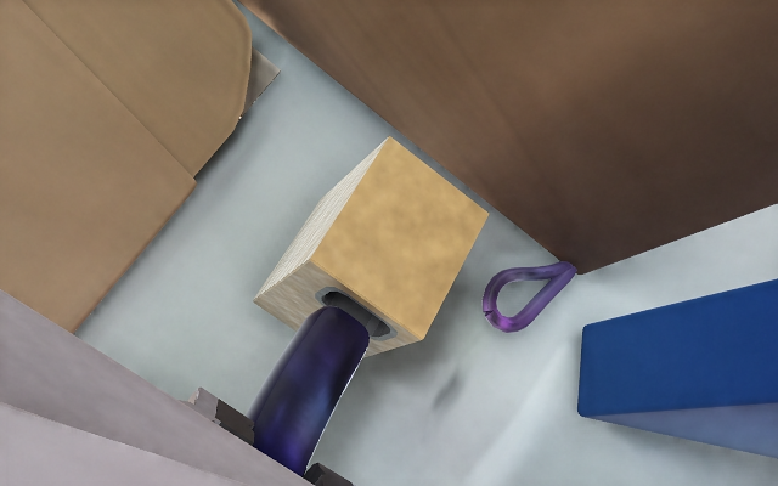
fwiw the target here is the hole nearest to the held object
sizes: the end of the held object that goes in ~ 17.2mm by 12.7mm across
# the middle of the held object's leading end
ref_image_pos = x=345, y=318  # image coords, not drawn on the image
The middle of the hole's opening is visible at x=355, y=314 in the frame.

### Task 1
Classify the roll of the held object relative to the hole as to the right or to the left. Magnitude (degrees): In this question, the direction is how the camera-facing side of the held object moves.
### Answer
Right, 1 deg

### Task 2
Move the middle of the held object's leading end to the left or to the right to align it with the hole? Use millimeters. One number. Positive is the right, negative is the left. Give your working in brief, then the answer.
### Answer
Leading end at x=345, y=318, hole at x=355, y=314
Gap along the axis ≈ 2.2 mm
Pushed straight in, it lands at x=349, y=311
Its miss has a component of 6.9 px to the left
Scale that way ≈ 3.86 px/mm
Offset = 6.9 / 3.86 = 1.8 mm
=> 1.8

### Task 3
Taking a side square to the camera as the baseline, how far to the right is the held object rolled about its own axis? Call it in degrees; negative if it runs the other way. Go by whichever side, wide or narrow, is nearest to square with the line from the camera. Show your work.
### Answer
Across its leading end, its midline runs from x=325, y=303 to x=365, y=332
Square to the camera, that would run from x=323, y=305 to x=367, y=330
So it's rolled about 14° to the right
=> 14

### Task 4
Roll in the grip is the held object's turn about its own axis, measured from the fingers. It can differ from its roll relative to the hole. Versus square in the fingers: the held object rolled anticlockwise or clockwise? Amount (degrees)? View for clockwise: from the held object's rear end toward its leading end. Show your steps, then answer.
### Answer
Across its leading end, its midline runs from x=325, y=303 to x=365, y=332
Square in the fingers, that would run from x=324, y=303 to x=365, y=332
So it's rolled about 2° clockwise
=> Clockwise, 2 deg

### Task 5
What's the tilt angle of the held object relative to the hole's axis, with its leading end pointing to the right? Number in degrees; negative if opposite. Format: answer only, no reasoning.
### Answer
-1

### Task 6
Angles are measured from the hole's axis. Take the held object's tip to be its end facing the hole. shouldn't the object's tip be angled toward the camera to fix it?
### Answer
yes

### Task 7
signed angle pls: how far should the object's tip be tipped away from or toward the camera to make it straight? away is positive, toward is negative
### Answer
-4°
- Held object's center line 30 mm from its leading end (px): x=287, y=419
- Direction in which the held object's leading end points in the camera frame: [0.43, -0.75, 0.50]
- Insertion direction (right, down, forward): [0.46, -0.77, 0.44]
